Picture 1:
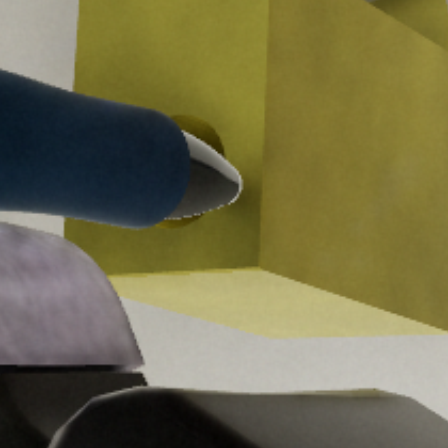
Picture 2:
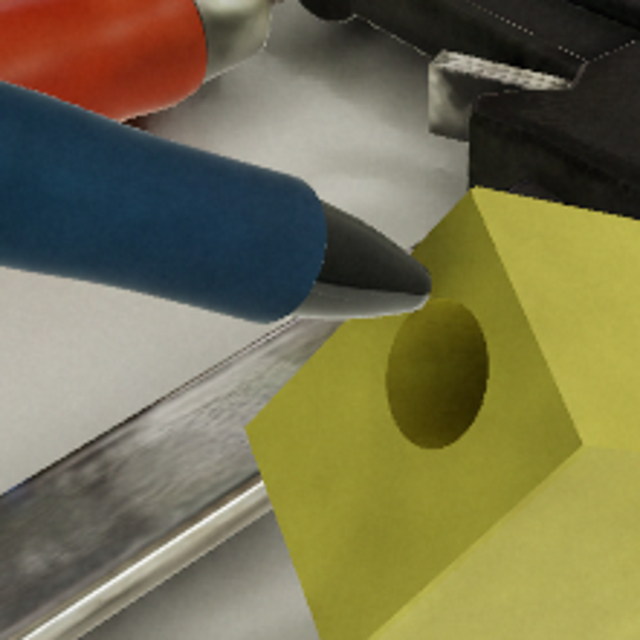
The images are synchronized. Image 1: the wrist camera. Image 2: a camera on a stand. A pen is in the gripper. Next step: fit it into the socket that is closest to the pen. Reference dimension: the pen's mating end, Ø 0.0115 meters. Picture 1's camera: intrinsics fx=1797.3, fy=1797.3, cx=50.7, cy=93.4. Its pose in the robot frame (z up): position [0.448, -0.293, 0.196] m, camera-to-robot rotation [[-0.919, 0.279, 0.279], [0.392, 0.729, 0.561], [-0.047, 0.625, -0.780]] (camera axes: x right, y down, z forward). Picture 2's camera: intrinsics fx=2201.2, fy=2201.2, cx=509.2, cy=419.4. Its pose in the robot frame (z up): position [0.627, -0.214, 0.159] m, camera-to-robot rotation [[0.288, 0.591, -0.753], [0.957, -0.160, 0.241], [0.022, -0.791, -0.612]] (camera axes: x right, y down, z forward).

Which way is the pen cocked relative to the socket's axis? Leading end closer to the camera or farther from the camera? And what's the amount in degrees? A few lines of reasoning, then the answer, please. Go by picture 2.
Leading end at (415, 288)
30 mm back along its center line: (123, 207)
If it were straight, that would be at (100, 237)
The difference has a component of 16.7 px closer to the camera
At about 7.88 px/mm, that's 16.7 / 7.88 = 2.1 mm
Its back end leans asin(2.1 / 30) = 4° that way, so its leading end points farther from the camera
Answer: Farther, 4°
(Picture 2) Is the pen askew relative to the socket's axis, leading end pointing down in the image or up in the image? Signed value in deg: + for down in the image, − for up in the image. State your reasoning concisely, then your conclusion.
Leading end at (415, 288)
30 mm back along its center line: (123, 207)
If it were straight, that would be at (100, 237)
The difference has a component of 32.8 px up in the image
At about 14.16 px/mm, that's 32.8 / 14.16 = 2.3 mm
Its back end leans asin(2.3 / 30) = 4° that way, so its leading end points down in the image
Answer: 4
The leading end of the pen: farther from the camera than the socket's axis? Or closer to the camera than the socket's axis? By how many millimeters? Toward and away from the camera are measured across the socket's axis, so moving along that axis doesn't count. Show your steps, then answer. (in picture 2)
Picture 2: leading end at (415, 288), socket at (436, 373)
Picture 1: leading end at (226, 185), socket at (175, 171)
Let g be the gap along the axis, d the offset away from picture 2's camera, and s the offset downward in picture 2
s ≈ -6.5 mm
In picture 2 it looks 2.5 mm out along the axis: 0.74 g + 0.67 d + 0.02 s = 2.5
In picture 1 it looks -0.5 mm across the axis (down is positive): -0.94 d - 0.34 s = -0.5
Solving: g = 0.9 mm, d = 2.9 mm
Answer: Farther, 2.9 mm
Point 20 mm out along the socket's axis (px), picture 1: (61, 127)
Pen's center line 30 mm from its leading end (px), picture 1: (49, 150)
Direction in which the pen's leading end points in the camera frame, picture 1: [0.59, 0.14, 0.79]
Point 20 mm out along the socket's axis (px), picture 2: (235, 348)
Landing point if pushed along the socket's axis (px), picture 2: (423, 289)
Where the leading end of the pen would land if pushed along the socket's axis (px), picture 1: (230, 187)
